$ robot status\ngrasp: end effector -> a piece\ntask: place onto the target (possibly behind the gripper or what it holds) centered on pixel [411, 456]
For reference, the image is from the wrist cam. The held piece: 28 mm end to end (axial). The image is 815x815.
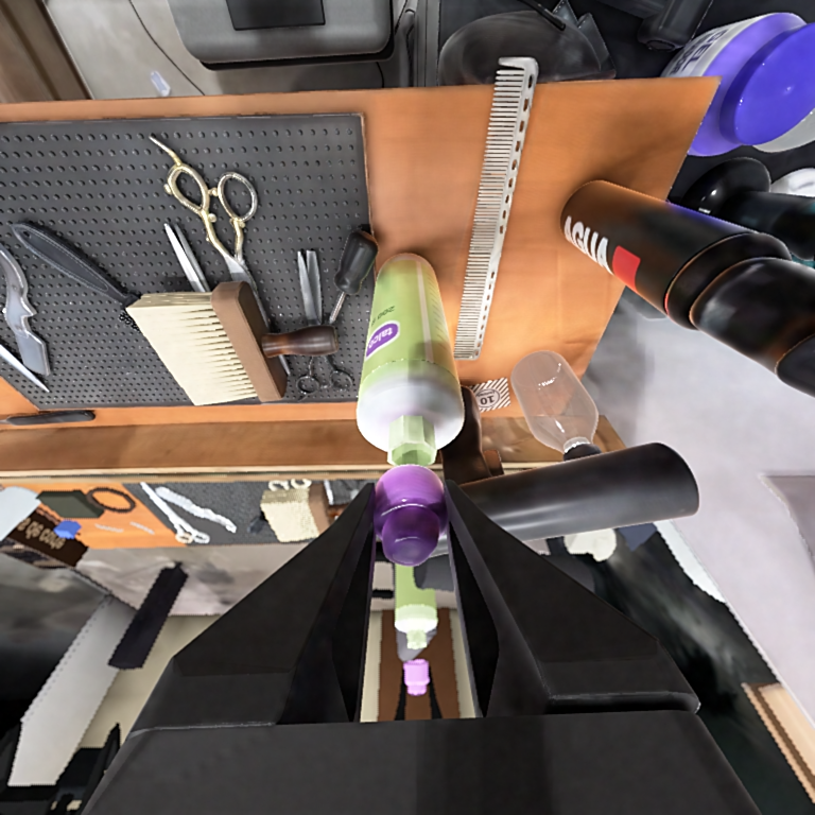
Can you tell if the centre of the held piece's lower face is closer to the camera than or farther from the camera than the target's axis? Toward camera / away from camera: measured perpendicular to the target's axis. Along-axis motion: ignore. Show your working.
Leading end at (409, 490), target at (411, 456)
Gap along the axis ≈ 15.9 mm
Pushed straight on, it lands at (408, 458)
Its miss has a component of 2.3 px farther from the camera
Scale that way ≈ 1.38 px/mm
Offset = 2.3 / 1.38 = 1.7 mm
Answer: Farther
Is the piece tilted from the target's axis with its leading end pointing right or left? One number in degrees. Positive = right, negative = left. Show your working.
Leading end at (409, 490)
20 mm back along its center line: (411, 530)
If it were straight, that would be at (410, 540)
The difference has a component of 1.4 px right
At about 2.84 px/mm, that's 1.4 / 2.84 = 0.5 mm
Its back end leans asin(0.5 / 20) = 1° that way, so its leading end points left
Answer: -1
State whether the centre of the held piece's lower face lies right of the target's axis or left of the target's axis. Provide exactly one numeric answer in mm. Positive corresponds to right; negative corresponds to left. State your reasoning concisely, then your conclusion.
Leading end at (409, 490), target at (411, 456)
Gap along the axis ≈ 15.9 mm
Pushed straight on, it lands at (408, 458)
Its miss has a component of 3.4 px left
Scale that way ≈ 2.27 px/mm
Offset = 3.4 / 2.27 = 1.5 mm
Answer: -1.5
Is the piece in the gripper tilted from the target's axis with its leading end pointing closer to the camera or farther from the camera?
Farther
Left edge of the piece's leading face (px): (375, 492)
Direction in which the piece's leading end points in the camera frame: [-0.03, -0.45, 0.89]
